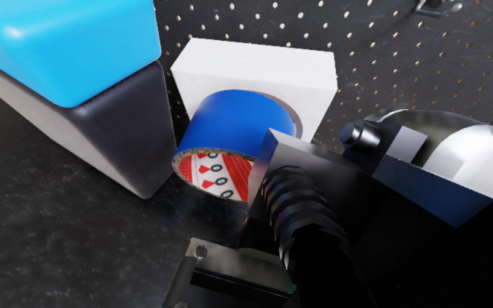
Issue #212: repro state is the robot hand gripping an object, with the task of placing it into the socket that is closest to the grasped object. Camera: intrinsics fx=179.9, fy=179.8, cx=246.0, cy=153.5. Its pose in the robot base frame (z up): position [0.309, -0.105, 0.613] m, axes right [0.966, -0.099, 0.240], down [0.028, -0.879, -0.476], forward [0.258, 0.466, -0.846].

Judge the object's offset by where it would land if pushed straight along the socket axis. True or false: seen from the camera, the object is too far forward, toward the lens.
True
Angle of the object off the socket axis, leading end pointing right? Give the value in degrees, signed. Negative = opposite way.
0.2
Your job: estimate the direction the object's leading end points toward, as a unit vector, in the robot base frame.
[0.30, 0.96, -0.01]
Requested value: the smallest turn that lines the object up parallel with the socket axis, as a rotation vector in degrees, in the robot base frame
[0, 0, 0]
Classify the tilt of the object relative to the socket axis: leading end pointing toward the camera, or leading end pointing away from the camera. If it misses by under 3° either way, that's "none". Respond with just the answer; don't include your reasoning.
none
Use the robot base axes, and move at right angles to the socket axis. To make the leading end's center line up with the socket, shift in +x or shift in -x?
+x
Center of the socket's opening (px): [251, 131]
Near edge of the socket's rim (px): [260, 98]
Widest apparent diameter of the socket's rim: 87 px
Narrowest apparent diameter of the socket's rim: 56 px
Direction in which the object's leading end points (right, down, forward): [0.19, -0.83, 0.53]
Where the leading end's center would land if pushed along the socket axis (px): [247, 116]
